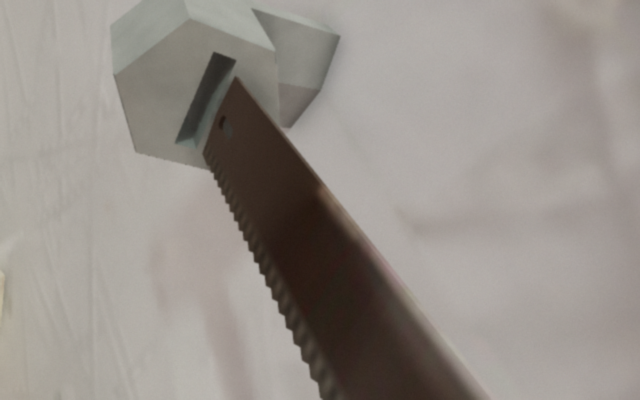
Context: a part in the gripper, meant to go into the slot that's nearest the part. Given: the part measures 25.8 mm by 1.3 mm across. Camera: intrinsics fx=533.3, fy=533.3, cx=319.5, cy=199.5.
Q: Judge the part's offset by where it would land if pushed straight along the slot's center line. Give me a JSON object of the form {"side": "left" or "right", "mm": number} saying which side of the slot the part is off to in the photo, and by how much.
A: {"side": "right", "mm": 2.9}
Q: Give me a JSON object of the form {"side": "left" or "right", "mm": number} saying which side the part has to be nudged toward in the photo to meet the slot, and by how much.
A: {"side": "left", "mm": 2.9}
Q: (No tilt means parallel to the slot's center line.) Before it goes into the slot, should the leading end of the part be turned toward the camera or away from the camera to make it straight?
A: toward
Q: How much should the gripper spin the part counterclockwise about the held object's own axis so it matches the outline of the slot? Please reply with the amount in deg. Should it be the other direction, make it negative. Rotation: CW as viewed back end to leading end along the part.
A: 1
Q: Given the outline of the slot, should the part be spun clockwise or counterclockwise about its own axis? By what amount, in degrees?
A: counterclockwise, 1 deg
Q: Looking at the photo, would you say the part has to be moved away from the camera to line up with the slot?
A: No
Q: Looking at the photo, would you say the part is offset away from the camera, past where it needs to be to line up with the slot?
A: Yes
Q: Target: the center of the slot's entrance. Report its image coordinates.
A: x=204, y=103
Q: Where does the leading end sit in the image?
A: x=218, y=114
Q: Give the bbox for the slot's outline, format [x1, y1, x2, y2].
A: [174, 51, 236, 149]
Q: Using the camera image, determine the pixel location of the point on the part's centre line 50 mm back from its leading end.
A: x=272, y=201
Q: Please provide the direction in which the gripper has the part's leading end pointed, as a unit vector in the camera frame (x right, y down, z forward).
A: [-0.39, -0.51, 0.77]
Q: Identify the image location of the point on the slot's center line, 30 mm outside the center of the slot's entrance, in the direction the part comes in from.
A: x=222, y=161
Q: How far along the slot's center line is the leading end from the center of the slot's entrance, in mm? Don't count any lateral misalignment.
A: 3.1 mm
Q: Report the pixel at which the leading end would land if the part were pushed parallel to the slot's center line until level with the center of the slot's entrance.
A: x=216, y=108
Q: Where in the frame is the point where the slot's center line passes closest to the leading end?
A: x=205, y=108
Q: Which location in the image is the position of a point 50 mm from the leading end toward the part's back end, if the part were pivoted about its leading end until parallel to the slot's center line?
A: x=256, y=225
